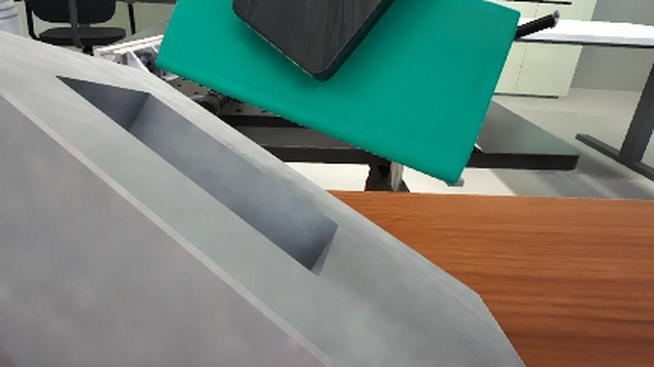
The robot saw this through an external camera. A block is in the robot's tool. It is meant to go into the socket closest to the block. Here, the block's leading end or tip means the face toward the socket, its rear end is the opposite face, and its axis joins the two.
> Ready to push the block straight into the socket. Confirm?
Not yet. Swing the block's rear end 10° right and 3° closer to the camera, pivoting on its leading end. Move the block 13.2 mm left and 1.3 mm farther from the camera. Then guide it straight in.
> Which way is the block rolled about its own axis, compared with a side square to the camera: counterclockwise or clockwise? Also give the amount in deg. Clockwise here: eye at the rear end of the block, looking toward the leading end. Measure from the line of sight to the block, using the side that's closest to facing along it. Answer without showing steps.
Clockwise, 13°
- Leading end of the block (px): [299, 121]
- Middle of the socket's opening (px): [207, 156]
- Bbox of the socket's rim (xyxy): [50, 74, 338, 277]
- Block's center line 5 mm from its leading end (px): [308, 99]
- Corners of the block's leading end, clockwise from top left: [148, 64], [214, 85], [433, 171], [458, 187]
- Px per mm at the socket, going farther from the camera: 1.4
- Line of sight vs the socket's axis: 74°
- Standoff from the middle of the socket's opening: 17.1 mm
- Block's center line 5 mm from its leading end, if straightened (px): [312, 101]
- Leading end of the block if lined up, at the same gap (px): [247, 89]
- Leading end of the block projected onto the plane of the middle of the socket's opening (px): [258, 189]
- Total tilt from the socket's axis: 11°
